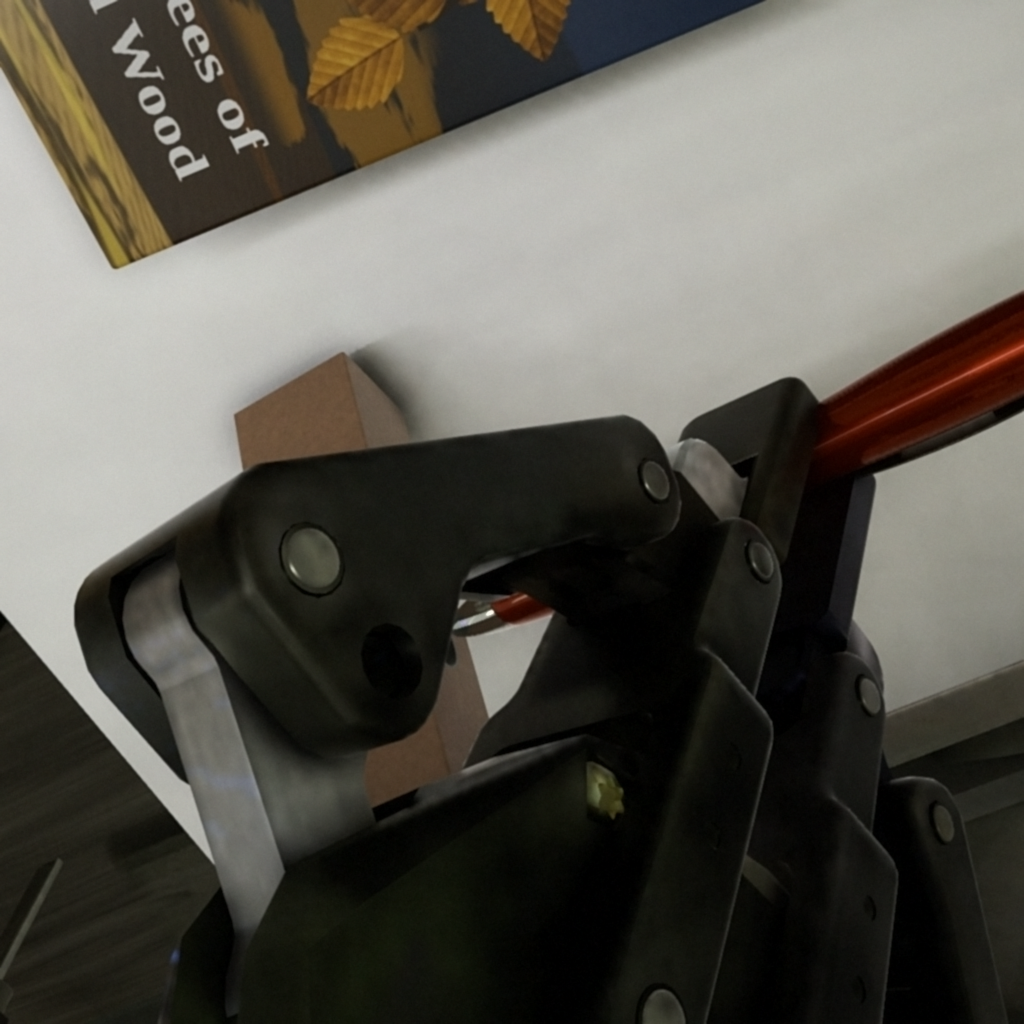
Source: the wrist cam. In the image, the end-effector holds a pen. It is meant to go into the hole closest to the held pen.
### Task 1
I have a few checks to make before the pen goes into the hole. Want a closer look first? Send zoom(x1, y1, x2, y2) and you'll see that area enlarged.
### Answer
zoom(390, 570, 550, 730)
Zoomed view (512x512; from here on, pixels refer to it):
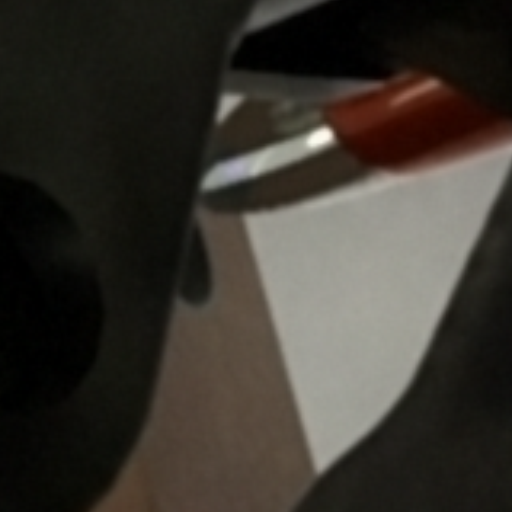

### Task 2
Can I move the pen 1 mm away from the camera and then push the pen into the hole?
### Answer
No. Tilt the pen's rear end 25.8 degrees away from the camera, pivoting on its leading end. Then make that move, and slide it straight in.

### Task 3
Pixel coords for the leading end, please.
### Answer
x=207, y=185

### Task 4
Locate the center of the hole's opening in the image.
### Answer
x=158, y=211

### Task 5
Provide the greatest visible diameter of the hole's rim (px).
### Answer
208

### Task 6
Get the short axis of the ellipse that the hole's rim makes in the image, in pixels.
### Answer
66

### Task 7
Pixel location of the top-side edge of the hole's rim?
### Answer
x=112, y=117

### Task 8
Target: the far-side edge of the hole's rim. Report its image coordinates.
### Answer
x=187, y=196

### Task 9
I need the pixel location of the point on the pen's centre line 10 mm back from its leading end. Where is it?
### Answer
x=317, y=128

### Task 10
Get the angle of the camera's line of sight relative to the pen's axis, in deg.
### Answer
46.6

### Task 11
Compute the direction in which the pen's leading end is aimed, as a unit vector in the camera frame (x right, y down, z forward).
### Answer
[-0.68, 0.40, 0.61]

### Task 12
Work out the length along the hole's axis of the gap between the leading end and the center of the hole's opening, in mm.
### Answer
4

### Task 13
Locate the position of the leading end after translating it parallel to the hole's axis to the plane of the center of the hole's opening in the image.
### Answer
x=155, y=211

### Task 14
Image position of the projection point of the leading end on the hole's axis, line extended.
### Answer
x=210, y=184

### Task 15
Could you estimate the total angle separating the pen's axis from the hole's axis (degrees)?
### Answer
25.8
